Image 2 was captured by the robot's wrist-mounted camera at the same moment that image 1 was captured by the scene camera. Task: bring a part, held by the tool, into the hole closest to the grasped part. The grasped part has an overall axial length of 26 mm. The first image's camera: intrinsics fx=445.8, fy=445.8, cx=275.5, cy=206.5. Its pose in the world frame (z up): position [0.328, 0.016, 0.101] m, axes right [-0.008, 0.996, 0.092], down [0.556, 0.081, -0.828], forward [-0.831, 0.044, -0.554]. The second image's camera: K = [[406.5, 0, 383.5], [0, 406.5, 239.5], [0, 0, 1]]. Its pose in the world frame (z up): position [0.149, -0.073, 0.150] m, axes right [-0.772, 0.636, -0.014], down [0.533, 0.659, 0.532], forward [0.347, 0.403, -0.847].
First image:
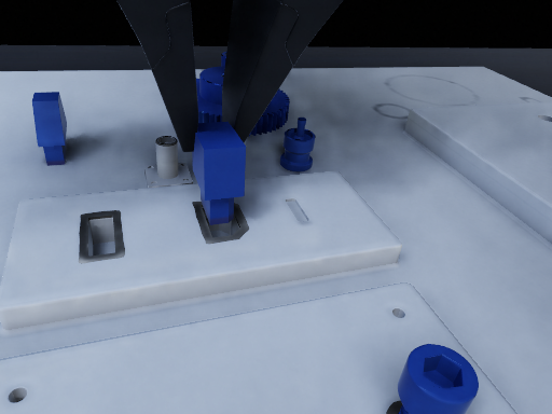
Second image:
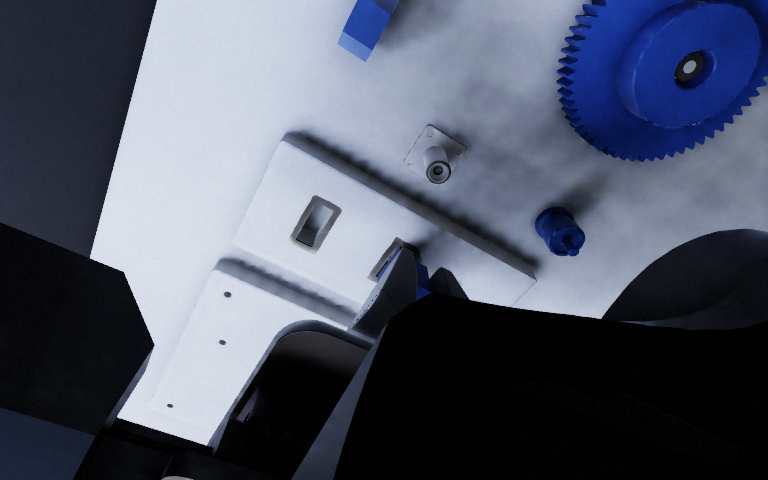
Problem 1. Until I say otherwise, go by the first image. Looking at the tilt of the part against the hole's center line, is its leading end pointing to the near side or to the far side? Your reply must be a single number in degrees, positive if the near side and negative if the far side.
+3.6

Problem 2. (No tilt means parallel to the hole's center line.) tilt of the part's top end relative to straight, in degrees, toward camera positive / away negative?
-3.6°

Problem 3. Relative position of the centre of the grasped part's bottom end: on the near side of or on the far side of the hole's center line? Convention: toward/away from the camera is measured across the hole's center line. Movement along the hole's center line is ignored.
far side

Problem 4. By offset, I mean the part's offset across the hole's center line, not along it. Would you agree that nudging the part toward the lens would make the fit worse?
No
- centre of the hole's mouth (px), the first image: [221, 218]
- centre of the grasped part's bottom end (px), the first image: [217, 210]
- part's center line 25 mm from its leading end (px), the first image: [216, 139]
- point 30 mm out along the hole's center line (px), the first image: [223, 135]
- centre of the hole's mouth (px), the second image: [396, 265]
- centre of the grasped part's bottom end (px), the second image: [396, 265]
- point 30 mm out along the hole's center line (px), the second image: [398, 316]
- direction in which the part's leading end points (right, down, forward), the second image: [-0.01, -0.48, 0.88]
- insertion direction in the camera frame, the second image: [0.01, -0.53, 0.85]
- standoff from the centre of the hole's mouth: 2.4 mm
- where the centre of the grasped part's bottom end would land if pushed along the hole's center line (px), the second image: [396, 261]
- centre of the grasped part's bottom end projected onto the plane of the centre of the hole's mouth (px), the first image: [216, 216]
